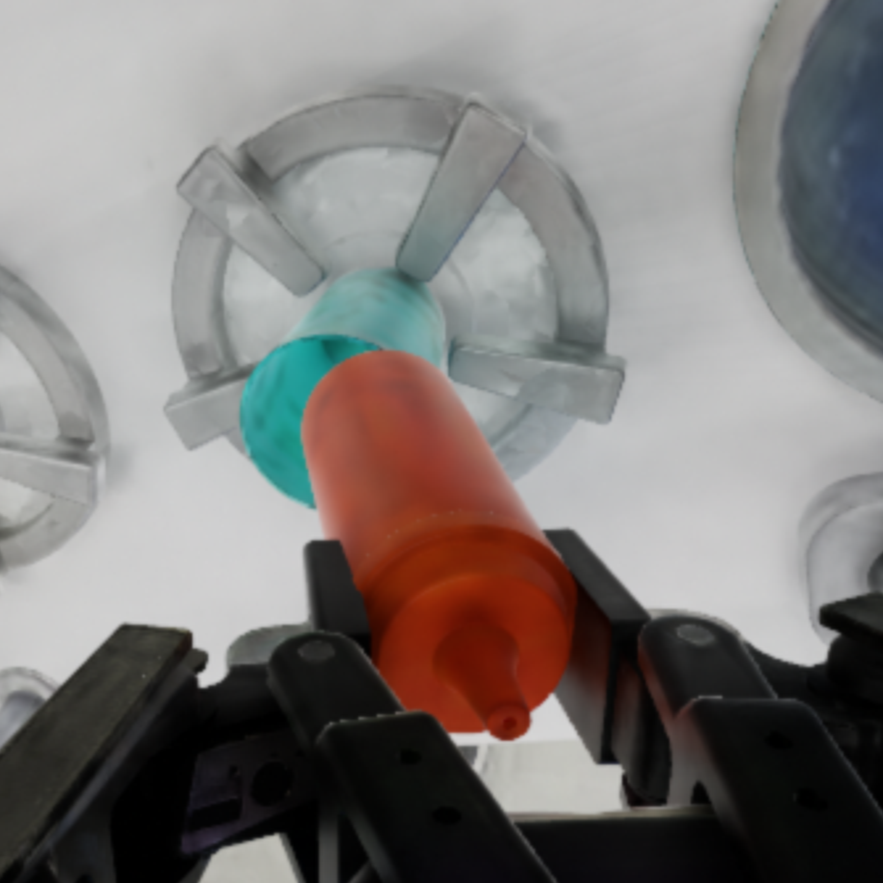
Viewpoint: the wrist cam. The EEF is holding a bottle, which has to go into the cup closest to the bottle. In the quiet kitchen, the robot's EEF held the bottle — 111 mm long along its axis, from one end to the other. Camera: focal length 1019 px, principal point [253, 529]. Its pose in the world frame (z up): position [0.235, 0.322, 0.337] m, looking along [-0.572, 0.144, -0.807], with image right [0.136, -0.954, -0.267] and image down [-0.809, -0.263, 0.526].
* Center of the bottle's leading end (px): [380, 426]
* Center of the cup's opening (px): [334, 429]
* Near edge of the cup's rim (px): [367, 347]
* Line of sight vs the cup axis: 29°
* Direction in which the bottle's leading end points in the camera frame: [-0.03, -0.42, 0.91]
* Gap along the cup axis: 15.7 mm
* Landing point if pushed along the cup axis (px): [391, 396]
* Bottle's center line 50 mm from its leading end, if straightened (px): [335, 547]

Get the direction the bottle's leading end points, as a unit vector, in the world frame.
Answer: [-0.19, 0.27, -0.95]

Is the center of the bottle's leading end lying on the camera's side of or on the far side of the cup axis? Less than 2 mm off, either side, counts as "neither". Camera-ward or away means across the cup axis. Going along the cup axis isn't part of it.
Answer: Camera's side

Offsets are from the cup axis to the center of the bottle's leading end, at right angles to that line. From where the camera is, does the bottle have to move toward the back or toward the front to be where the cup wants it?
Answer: back

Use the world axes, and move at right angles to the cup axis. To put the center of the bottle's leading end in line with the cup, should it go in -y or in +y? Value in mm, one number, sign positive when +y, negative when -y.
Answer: 11.7

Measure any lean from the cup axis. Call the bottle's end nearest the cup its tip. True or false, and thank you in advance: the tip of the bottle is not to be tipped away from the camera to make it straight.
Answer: True

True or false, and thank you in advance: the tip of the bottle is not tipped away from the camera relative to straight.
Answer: False

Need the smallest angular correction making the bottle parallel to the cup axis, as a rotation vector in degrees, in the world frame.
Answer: [-16, -11, 0]

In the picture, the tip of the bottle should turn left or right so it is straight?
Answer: right
